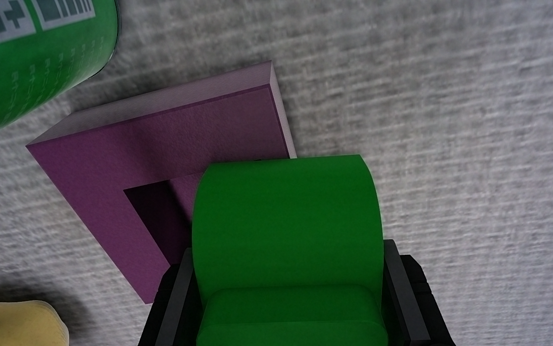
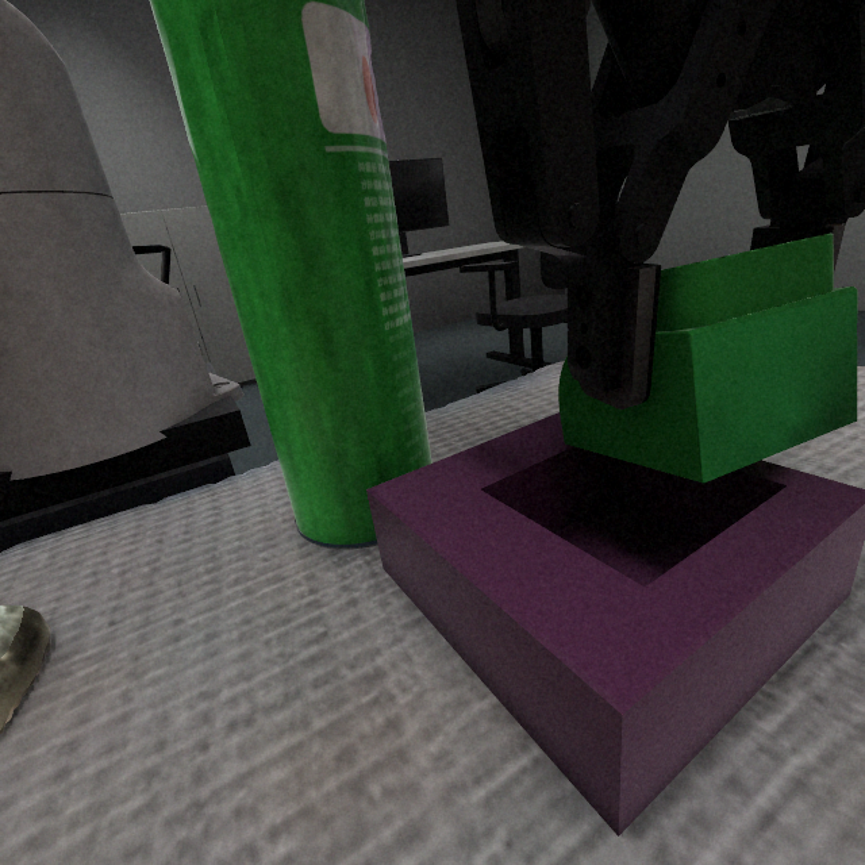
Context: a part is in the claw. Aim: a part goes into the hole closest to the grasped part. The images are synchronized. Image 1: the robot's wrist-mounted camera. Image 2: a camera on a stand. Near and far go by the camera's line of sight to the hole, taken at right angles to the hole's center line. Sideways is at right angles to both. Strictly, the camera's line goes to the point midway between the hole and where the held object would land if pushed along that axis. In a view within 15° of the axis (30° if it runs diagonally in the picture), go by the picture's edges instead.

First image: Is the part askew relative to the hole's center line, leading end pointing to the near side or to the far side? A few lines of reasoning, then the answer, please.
If it were straight, the part would be seen about 41° from end-on
It's seen about 31° from end-on
Its tail end leans 41 - 31 = 10° to the near side, so its leading end points to the far side
Answer: Far side
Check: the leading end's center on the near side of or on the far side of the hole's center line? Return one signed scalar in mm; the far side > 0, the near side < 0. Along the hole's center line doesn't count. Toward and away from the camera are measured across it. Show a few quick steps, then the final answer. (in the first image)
The first image: leading end at (288, 221), hole at (214, 227)
The second image: leading end at (694, 433), hole at (622, 487)
Let g be the gap along the axis, d the offset away from the first image's camera, and s the offset to the right in the first image
s ≈ 32.8 mm
In the first image it looks -9.0 mm out along the axis: 0.69 g + 0.72 d - 0.11 s = -9.0
In the second image it looks 19.1 mm out along the axis: 0.87 g - 0.43 d + 0.26 s = 19.1
Solving: g = 5.7 mm, d = -13.0 mm
Answer: -13.0
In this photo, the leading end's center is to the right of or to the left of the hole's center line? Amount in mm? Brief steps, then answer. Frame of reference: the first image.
Leading end at (288, 221), hole at (214, 227)
Gap along the axis ≈ 5.8 mm
Pushed straight in, it lands at (288, 212)
Its miss has a component of 71.6 px right
Scale that way ≈ 2.19 px/mm
Offset = 71.6 / 2.19 = 32.7 mm
Answer: 32.7 mm right
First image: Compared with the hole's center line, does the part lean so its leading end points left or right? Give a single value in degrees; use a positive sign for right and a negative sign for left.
3
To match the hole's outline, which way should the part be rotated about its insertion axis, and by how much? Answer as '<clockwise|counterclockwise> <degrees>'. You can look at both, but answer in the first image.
counterclockwise 10
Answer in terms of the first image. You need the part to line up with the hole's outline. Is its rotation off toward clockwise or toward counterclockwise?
It's off toward clockwise.
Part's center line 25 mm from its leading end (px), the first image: (288, 257)
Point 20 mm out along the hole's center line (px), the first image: (206, 260)
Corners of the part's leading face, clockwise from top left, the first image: (209, 163), (360, 154), (357, 272), (228, 277)
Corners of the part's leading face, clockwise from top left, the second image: (563, 444), (688, 402), (858, 420), (702, 483)
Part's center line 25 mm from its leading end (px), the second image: (687, 358)
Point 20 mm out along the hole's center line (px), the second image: (624, 426)
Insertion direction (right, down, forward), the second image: [0.13, 0.91, 0.38]
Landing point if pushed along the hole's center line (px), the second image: (692, 449)
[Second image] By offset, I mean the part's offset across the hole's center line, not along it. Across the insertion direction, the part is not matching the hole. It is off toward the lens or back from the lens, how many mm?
Back from the lens, 29.5 mm.
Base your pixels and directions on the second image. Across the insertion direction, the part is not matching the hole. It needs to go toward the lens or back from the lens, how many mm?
Toward the lens, 29.5 mm.
